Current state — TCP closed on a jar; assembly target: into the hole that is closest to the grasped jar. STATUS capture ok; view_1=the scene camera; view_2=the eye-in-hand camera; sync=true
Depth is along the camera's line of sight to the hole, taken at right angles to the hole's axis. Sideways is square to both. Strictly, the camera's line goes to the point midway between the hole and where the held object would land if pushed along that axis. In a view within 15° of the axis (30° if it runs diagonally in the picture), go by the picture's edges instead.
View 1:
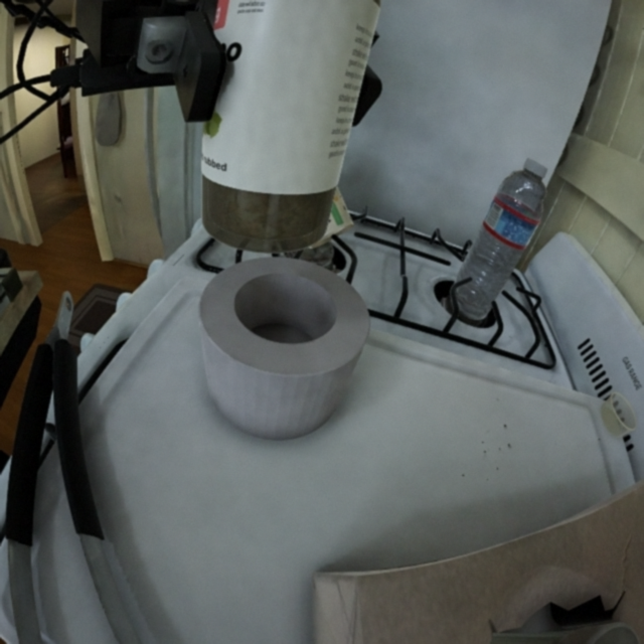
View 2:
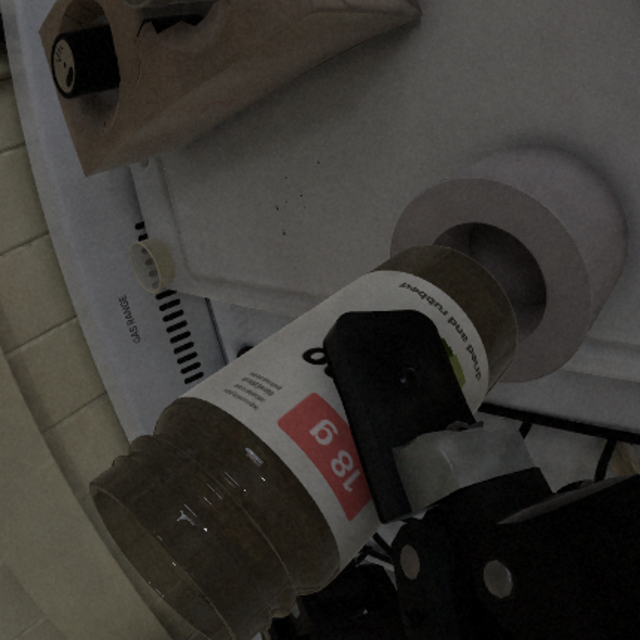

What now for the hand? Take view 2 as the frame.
Move the jar 15.3 mm away from the camera. Then guide it straight in.

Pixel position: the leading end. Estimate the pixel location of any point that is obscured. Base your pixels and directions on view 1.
(264, 223)

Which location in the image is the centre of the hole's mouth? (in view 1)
(286, 304)

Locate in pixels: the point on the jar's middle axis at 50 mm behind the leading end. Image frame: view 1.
(283, 82)

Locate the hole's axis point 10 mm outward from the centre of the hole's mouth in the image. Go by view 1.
(288, 287)

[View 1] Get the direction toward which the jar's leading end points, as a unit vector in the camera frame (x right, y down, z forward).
[-0.19, 0.71, 0.68]

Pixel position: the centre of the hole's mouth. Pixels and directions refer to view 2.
(483, 287)

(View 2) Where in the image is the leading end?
(446, 317)

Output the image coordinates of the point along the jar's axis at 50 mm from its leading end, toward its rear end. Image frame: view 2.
(336, 417)

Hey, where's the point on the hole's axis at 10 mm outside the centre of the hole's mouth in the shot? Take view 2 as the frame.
(470, 298)

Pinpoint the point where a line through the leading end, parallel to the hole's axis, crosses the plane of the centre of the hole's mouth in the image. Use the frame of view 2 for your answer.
(508, 261)

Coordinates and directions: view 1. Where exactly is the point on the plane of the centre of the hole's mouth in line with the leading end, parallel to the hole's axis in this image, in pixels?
(256, 312)
